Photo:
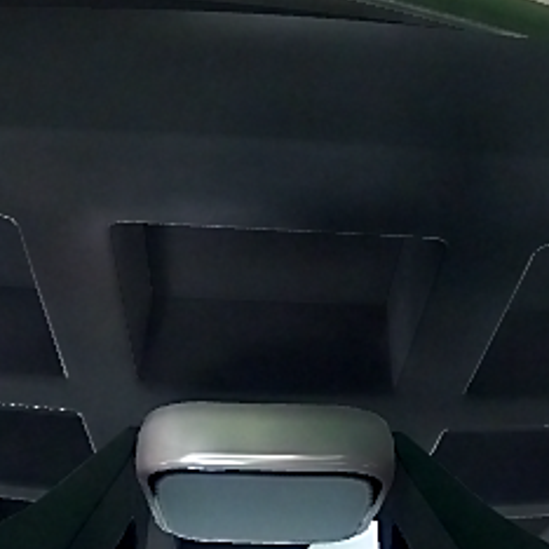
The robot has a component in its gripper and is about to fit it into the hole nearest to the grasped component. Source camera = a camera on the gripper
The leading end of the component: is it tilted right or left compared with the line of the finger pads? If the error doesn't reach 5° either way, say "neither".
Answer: neither
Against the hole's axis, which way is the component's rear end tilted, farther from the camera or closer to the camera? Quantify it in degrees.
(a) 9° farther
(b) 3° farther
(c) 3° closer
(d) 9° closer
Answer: b
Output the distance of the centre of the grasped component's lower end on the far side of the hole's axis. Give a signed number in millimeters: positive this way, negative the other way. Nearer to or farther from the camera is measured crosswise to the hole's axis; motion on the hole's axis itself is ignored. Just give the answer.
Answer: -14.8
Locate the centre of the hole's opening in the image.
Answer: (271, 326)
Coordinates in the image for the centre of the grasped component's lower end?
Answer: (265, 446)
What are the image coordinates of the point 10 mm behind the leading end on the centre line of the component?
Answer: (263, 505)
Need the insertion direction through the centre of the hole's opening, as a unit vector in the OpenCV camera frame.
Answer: [0.03, -0.76, 0.65]
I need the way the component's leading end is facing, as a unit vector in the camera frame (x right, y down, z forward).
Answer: [0.02, -0.79, 0.61]
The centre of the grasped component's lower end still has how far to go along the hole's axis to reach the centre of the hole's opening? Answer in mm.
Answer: 33.4 mm
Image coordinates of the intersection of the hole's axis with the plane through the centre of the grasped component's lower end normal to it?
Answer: (267, 480)
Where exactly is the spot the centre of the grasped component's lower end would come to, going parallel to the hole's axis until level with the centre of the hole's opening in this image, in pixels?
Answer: (270, 282)
